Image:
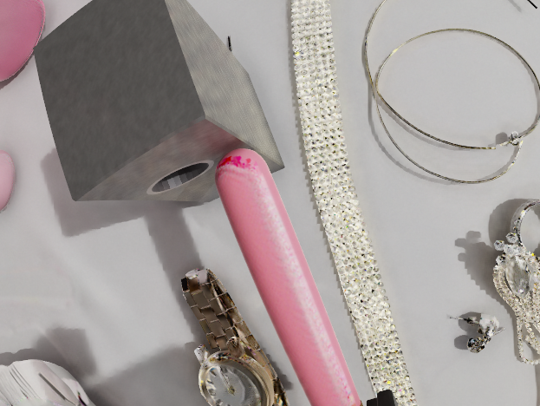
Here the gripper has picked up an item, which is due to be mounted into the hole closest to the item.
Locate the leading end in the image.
(231, 151)
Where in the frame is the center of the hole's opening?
(180, 177)
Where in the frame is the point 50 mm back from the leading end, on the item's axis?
(310, 339)
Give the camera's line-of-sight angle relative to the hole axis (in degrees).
75°
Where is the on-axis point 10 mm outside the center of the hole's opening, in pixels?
(193, 212)
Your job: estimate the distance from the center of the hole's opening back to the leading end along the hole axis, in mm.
1 mm
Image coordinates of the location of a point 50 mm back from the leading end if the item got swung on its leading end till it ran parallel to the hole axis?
(307, 339)
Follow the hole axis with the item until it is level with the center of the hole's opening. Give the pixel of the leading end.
(230, 148)
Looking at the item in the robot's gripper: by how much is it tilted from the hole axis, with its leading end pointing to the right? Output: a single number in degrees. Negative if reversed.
-1
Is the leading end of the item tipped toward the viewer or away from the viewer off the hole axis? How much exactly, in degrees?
Away, 2°
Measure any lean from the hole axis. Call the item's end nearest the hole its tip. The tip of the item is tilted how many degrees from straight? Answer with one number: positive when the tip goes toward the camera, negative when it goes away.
-2°
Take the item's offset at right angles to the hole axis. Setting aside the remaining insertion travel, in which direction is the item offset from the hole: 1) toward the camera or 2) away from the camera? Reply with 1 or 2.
1
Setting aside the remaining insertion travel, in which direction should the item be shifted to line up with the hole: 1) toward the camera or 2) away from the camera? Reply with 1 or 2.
2
